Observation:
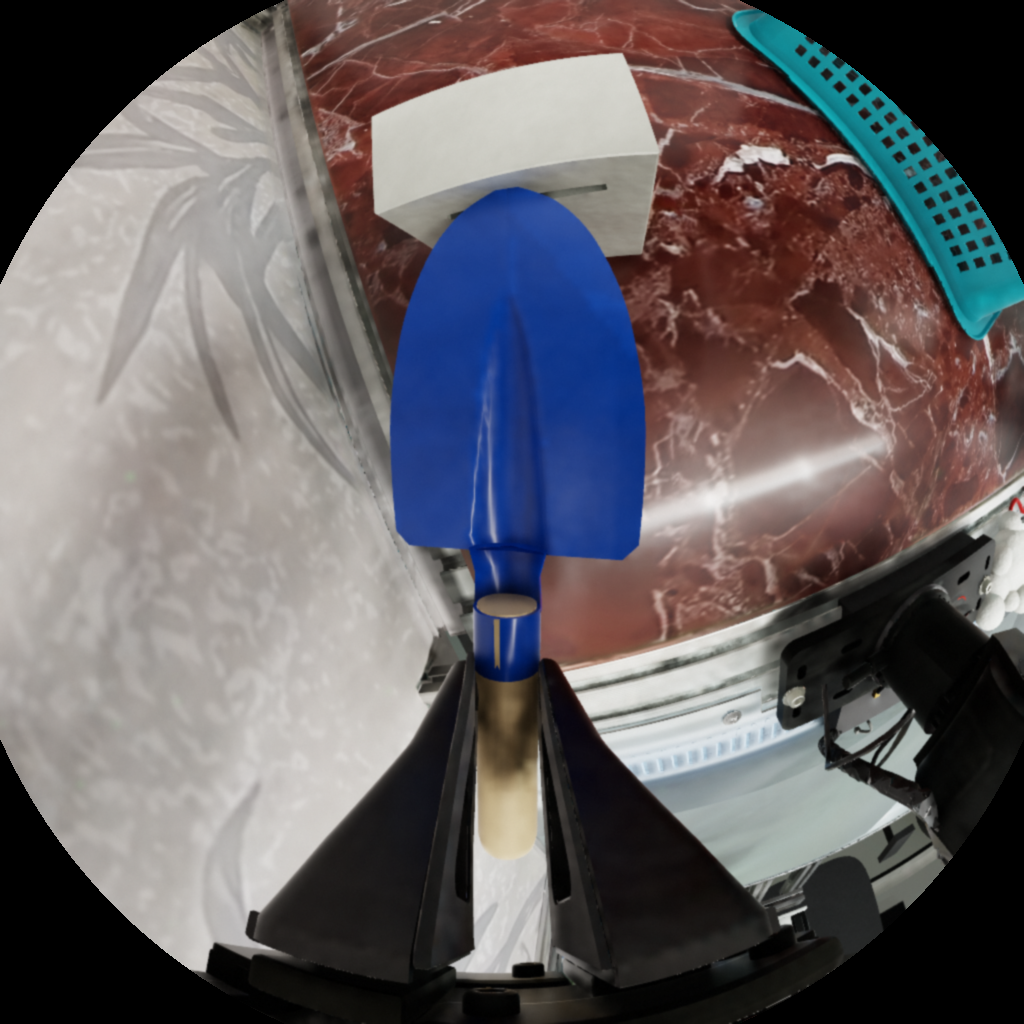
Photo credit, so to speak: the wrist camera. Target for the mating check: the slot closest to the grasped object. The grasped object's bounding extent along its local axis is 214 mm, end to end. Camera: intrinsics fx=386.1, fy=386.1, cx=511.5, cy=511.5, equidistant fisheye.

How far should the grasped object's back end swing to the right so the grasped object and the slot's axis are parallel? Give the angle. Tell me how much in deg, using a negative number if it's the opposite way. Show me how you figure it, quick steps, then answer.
Leading end at (506, 189)
50 mm back along its center line: (507, 364)
If it were straight, that would be at (532, 365)
The difference has a component of 23.2 px to the left
At about 4.21 px/mm, that's 23.2 / 4.21 = 5.5 mm
Its back end leans asin(5.5 / 50) = 6° that way, so its leading end points to the right
=> 6
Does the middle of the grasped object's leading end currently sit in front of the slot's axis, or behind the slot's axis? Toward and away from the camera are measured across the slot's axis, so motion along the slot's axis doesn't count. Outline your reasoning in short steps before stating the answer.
Leading end at (506, 189), slot at (525, 200)
Gap along the axis ≈ 0.5 mm
Pushed straight in, it lands at (506, 188)
Its miss has a component of 14.7 px toward the viewer
Scale that way ≈ 1.66 px/mm
Offset = 14.7 / 1.66 = 8.9 mm
=> in front
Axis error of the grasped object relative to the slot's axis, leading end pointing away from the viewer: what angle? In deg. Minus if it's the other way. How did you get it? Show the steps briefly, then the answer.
If it were straight, the grasped object would be seen about 59° from end-on
It's seen about 53° from end-on
Its back end leans 59 - 53 = 6° toward the viewer, so its leading end points away from the viewer
=> 6
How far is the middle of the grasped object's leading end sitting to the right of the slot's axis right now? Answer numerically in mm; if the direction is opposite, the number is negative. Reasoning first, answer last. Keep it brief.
Leading end at (506, 189), slot at (525, 200)
Gap along the axis ≈ 0.5 mm
Pushed straight in, it lands at (506, 188)
Its miss has a component of 16.8 px to the left
Scale that way ≈ 3.72 px/mm
Offset = 16.8 / 3.72 = 4.5 mm
=> -4.5
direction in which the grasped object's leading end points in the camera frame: [0.00, -0.98, -0.18]
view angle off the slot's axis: 61 degrees
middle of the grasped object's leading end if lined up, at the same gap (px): (526, 201)
